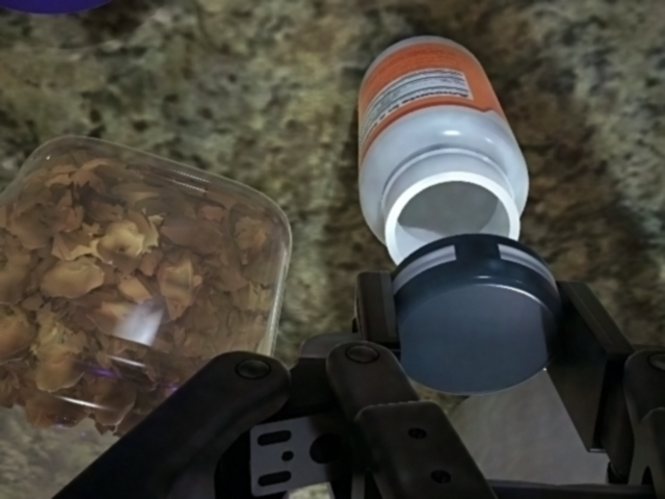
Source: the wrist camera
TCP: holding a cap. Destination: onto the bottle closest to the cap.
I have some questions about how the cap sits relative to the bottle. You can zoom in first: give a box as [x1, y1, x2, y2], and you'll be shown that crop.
[265, 20, 665, 420]
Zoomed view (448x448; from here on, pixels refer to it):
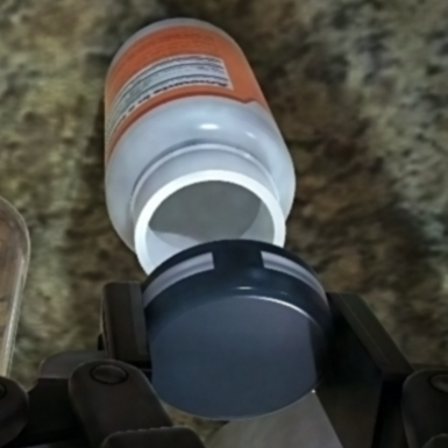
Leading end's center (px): (227, 310)
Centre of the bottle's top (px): (209, 237)
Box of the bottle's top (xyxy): [134, 170, 285, 299]
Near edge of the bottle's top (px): (195, 171)
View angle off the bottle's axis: 31 deg
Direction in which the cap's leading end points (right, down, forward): [0.03, -0.66, 0.75]
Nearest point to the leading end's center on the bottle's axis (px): (227, 320)
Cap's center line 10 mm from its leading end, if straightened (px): (234, 339)

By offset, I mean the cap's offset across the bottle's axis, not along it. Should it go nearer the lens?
No

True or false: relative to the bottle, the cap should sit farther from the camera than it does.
True

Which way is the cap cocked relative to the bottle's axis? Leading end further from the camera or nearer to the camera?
Nearer

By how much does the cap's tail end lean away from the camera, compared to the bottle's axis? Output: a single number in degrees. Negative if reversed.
9

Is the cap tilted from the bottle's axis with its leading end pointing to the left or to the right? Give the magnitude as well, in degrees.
3 deg right

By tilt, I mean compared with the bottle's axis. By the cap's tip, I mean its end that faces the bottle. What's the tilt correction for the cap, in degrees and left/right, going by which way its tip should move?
3° left
